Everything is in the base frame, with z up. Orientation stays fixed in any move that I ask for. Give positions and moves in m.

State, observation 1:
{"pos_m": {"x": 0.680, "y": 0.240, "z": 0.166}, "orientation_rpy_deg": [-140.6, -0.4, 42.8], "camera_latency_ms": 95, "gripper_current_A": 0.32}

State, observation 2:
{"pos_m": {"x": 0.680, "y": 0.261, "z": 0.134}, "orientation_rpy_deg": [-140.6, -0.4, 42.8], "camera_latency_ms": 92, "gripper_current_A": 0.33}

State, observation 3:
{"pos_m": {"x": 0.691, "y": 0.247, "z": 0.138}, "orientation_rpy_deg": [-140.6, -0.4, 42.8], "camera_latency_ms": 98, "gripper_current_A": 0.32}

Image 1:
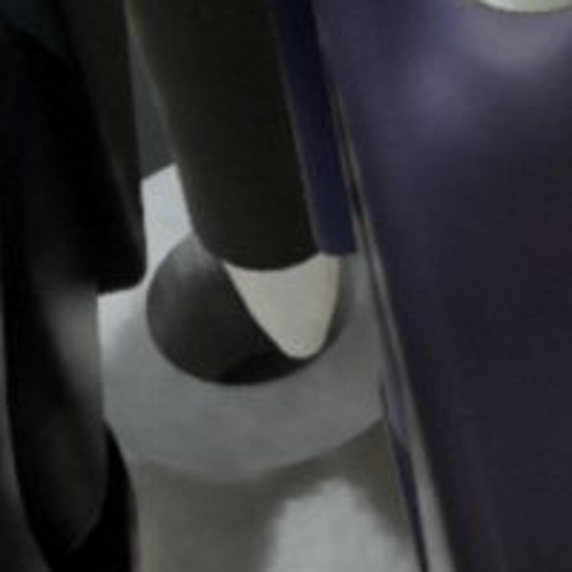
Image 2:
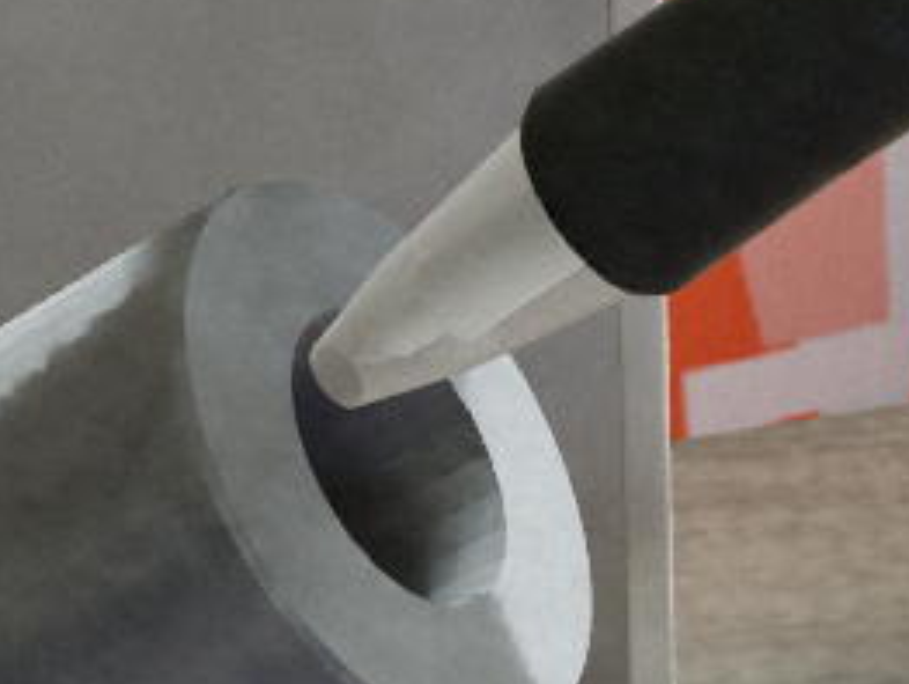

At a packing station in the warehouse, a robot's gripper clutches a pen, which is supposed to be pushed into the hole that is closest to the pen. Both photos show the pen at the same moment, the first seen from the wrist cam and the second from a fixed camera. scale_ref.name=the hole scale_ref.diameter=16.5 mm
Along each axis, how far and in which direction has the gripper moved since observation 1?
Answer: {"x": 0.011, "y": 0.007, "z": -0.028}
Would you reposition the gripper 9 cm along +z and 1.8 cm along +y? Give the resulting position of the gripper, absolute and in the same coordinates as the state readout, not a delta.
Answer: {"x": 0.691, "y": 0.265, "z": 0.228}
